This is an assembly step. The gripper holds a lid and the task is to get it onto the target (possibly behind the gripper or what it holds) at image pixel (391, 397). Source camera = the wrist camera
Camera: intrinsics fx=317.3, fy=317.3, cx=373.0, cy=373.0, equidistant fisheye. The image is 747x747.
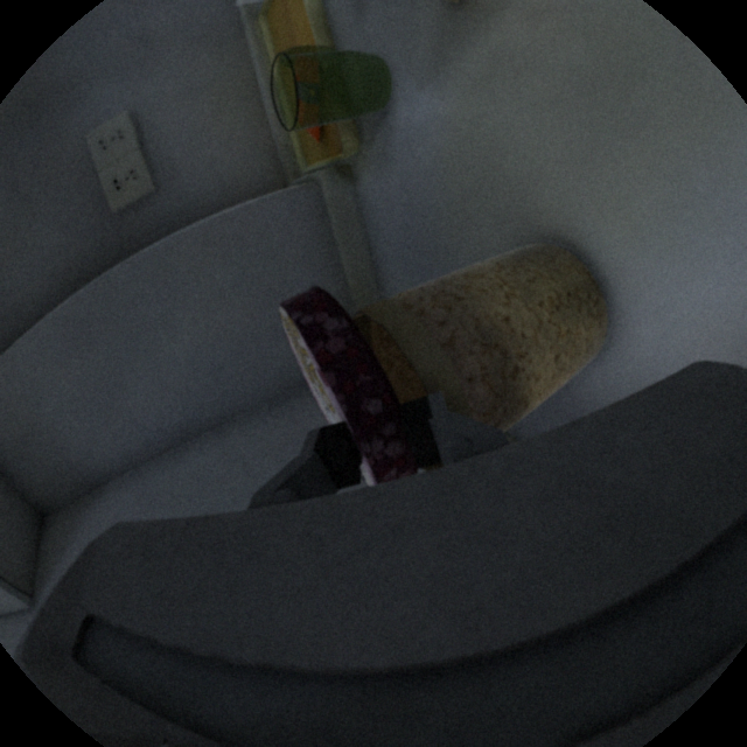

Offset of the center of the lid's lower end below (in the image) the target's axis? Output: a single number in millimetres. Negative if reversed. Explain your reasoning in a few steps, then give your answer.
Leading end at (357, 385), target at (391, 397)
Gap along the axis ≈ 14.1 mm
Pushed straight on, it lands at (382, 372)
Its miss has a component of 25.6 px up in the image
Scale that way ≈ 1.99 px/mm
Offset = 25.6 / 1.99 = 12.9 mm
Answer: -12.9

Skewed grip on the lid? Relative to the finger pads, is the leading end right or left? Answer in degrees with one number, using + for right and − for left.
64

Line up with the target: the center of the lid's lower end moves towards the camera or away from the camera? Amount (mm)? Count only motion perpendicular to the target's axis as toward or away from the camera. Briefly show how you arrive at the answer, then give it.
Leading end at (357, 385), target at (391, 397)
Gap along the axis ≈ 14.1 mm
Pushed straight on, it lands at (382, 372)
Its miss has a component of 3.4 px towards the camera
Scale that way ≈ 0.55 px/mm
Offset = 3.4 / 0.55 = 6.2 mm
Answer: Away, 6.2 mm

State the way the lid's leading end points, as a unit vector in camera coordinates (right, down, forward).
[0.86, -0.45, 0.26]

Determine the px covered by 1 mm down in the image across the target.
1.9

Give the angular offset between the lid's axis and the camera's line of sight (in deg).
78°

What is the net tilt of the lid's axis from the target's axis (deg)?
1°
